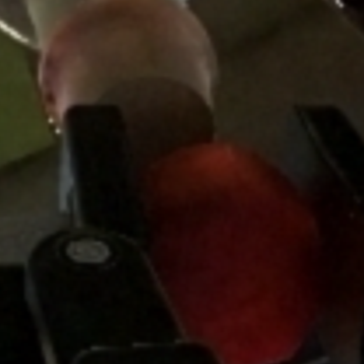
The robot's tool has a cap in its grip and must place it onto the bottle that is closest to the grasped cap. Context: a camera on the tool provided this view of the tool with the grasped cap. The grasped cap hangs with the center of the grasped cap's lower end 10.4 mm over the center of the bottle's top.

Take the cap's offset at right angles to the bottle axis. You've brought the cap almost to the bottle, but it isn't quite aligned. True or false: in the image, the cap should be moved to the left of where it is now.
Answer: True
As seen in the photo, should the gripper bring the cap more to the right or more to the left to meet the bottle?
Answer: It should bring it more to the left.
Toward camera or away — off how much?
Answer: 9.9 mm away from the camera.
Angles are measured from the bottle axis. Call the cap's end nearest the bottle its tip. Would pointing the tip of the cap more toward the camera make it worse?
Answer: No
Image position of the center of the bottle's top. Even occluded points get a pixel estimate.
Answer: (149,138)
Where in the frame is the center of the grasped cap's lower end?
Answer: (206,231)
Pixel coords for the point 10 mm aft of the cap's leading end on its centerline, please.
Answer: (222,268)
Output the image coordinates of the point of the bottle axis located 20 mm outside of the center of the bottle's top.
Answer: (174,214)
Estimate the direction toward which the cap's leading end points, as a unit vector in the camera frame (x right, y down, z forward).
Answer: [-0.03, -0.29, 0.96]
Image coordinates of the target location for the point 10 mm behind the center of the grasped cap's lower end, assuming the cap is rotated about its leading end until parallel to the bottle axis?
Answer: (222,275)
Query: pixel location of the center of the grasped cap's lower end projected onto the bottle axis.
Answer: (161,175)
